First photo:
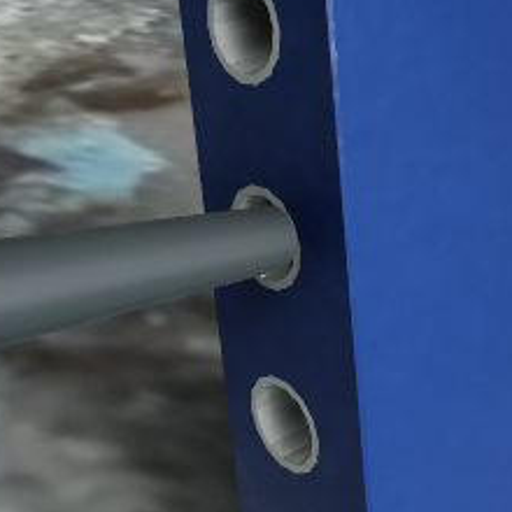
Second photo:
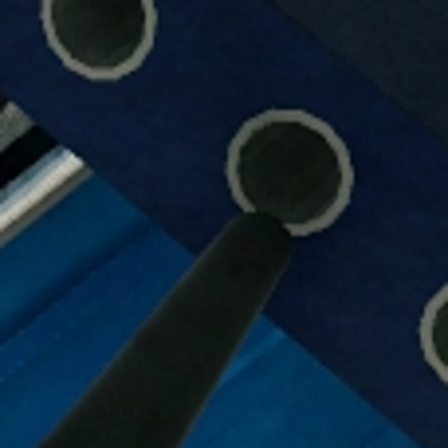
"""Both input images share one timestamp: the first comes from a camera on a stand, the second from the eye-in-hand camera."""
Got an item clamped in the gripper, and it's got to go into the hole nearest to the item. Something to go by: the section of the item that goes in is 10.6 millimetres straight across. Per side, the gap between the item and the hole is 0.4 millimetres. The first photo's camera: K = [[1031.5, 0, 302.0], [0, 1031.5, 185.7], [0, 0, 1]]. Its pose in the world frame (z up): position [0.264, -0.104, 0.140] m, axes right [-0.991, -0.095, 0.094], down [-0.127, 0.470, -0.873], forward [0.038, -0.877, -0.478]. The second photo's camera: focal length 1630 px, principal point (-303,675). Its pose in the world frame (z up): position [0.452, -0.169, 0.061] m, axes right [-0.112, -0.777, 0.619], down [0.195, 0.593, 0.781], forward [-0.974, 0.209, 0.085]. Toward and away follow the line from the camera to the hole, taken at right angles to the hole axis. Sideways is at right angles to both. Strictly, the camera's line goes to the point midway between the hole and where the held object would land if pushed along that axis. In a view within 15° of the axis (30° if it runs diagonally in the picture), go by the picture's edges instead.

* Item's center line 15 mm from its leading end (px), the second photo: (205,317)
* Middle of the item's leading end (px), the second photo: (257,243)
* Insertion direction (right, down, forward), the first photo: [0.75, -0.26, 0.61]
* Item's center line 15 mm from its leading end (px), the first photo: (165,259)
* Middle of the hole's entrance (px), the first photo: (264,238)
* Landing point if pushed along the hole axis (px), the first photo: (296,230)

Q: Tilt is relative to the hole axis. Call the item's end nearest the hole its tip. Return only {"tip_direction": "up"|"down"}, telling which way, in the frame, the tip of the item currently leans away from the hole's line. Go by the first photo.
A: {"tip_direction": "down"}

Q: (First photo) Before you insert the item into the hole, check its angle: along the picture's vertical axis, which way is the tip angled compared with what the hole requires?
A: Down
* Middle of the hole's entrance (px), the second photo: (288,173)
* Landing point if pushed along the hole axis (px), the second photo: (271,231)
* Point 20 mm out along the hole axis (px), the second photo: (193,258)

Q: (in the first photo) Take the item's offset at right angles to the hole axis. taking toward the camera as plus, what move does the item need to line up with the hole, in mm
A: -6.7 mm

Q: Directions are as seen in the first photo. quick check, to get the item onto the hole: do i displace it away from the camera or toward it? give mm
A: away from the camera, 6.7 mm
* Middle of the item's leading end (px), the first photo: (275,237)
